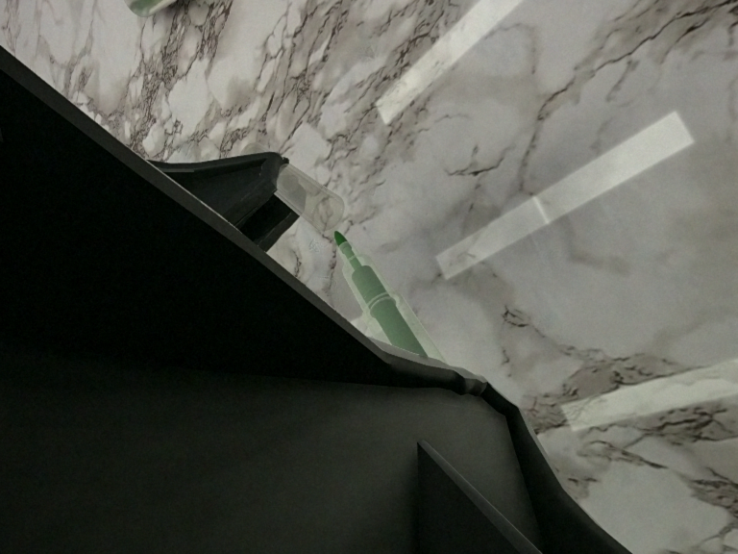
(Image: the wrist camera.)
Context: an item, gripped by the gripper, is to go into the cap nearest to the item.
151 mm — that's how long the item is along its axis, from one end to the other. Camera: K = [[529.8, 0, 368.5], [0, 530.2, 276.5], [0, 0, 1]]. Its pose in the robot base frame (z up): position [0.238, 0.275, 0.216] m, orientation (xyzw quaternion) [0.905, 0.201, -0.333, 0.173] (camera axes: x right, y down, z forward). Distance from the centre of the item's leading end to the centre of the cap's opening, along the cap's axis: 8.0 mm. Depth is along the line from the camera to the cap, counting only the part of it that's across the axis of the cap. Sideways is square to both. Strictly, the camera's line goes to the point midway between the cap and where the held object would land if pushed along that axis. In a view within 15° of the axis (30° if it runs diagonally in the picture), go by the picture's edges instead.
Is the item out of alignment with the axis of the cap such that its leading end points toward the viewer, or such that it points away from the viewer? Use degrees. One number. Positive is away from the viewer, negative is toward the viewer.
4

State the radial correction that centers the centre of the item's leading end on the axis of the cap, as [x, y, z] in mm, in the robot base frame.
[0.4, 1.0, -3.3]

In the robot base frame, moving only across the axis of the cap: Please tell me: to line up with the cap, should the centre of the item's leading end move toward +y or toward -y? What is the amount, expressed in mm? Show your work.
Move toward the bottom of the picture ≈ -2.6 mm, along [-0.06, -0.85, 0.52]
Move away from the viewer ≈ 2.3 mm, along [0.10, -0.52, -0.85]
y: -2.6 × -0.85 + 2.3 × -0.52 = 1.0 mm
Answer: +y, 1.0 mm

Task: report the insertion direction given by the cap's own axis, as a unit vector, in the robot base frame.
[-0.99, 0.00, -0.11]

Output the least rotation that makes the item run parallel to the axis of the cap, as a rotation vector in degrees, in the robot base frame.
[-1, 11, 10]
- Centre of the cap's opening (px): [328, 213]
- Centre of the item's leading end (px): [335, 231]
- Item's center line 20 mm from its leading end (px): [369, 285]
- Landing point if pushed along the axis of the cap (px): [317, 217]
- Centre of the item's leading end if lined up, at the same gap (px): [346, 226]
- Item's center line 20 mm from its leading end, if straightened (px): [387, 271]
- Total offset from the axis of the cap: 3.4 mm
